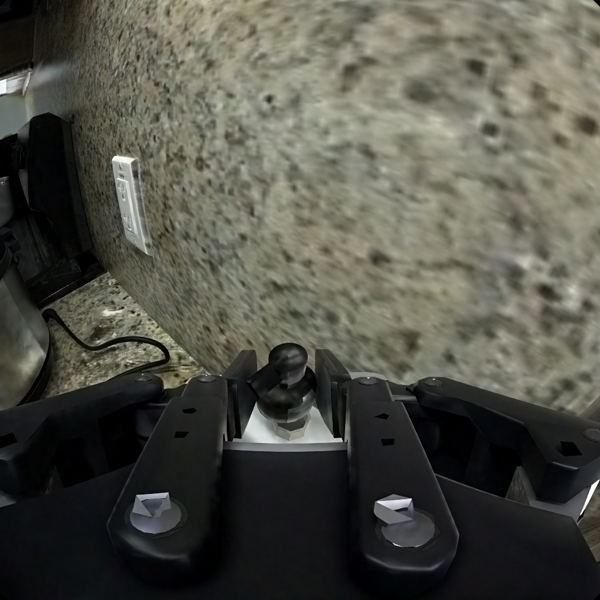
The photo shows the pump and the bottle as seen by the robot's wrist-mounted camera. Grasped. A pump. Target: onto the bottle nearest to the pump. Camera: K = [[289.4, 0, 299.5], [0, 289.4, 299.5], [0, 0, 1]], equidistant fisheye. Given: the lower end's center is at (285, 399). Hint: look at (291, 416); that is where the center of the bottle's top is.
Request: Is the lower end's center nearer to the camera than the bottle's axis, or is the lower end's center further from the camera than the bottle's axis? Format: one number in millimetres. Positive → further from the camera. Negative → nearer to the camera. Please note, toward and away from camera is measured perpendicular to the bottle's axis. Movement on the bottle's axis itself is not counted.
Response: -2.0

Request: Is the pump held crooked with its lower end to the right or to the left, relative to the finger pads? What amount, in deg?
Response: left, 2°

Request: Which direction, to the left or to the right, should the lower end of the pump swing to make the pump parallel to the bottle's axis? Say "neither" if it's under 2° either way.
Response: neither
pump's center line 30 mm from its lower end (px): (288, 356)
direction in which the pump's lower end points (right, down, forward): [-0.07, 0.77, 0.64]
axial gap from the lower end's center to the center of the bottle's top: 19.1 mm
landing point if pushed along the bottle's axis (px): (283, 418)
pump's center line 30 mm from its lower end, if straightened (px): (289, 356)
